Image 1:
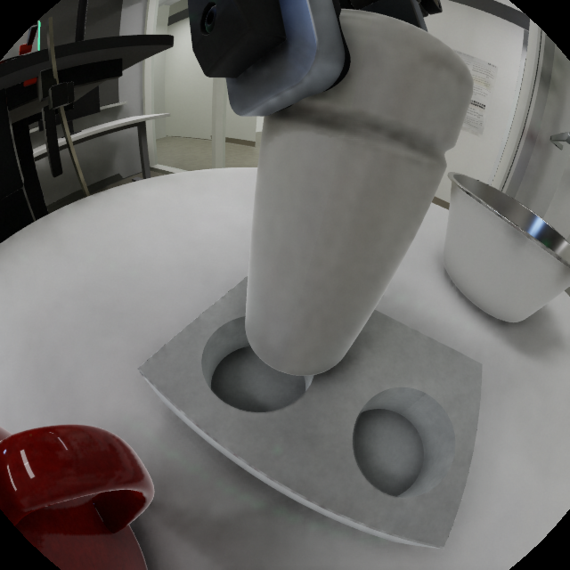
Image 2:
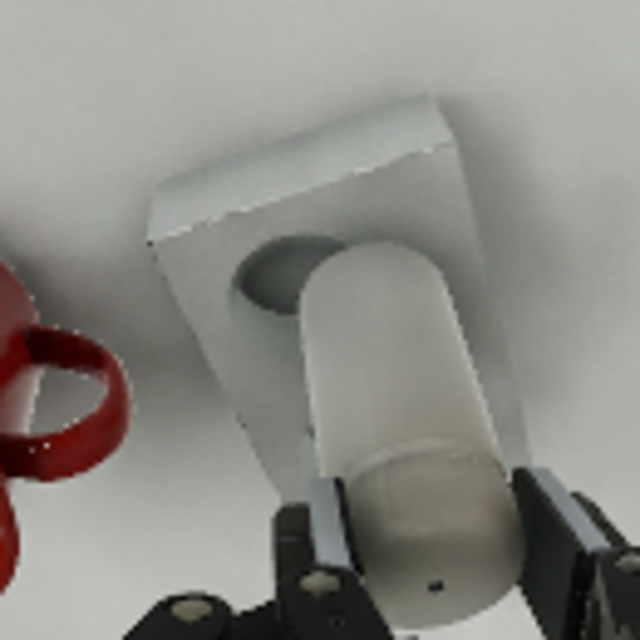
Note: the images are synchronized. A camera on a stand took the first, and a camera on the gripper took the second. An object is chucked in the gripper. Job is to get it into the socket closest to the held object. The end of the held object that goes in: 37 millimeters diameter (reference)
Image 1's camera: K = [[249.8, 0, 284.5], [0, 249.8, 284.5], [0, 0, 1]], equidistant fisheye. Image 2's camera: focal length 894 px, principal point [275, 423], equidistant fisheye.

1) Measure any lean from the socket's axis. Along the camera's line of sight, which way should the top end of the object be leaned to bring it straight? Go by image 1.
Away from the camera

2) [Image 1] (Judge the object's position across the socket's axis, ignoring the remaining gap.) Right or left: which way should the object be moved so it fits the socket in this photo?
left

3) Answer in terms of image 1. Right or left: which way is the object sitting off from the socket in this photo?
right

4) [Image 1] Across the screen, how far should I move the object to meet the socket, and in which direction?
12 mm to the left

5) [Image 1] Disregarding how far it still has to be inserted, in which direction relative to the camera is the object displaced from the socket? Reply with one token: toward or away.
away

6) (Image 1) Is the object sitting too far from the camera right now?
Yes

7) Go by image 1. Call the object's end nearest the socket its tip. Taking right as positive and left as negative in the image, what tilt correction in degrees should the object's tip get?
3.6°
